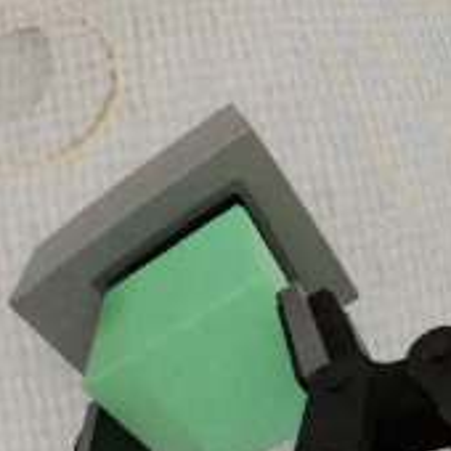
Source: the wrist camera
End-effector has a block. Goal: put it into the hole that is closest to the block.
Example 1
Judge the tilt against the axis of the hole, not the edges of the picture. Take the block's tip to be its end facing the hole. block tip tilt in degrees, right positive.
3
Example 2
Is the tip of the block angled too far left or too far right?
Too far right
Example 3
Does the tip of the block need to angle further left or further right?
Further left
